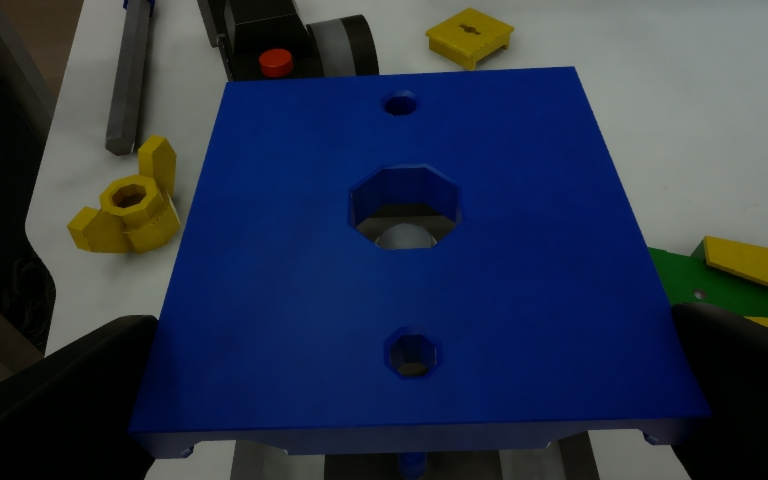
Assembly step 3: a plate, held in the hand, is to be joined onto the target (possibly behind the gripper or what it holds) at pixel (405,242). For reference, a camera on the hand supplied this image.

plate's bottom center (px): [406, 242]
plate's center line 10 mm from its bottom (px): [405, 211]
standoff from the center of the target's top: 2.2 mm
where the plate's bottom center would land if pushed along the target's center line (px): [406, 248]
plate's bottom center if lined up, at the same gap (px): [405, 235]
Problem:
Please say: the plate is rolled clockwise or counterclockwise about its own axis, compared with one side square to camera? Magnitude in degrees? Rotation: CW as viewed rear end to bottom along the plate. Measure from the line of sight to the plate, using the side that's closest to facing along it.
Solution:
counterclockwise, 1 deg
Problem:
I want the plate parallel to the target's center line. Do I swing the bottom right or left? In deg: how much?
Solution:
0 deg
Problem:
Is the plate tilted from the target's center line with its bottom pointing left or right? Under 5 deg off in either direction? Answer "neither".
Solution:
neither
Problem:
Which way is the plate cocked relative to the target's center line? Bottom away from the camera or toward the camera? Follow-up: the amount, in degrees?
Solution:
away, 1 deg
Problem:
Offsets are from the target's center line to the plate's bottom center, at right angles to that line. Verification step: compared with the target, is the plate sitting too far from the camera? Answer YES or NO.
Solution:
NO
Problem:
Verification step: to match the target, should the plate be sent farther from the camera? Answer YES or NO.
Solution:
YES
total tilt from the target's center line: 1 deg
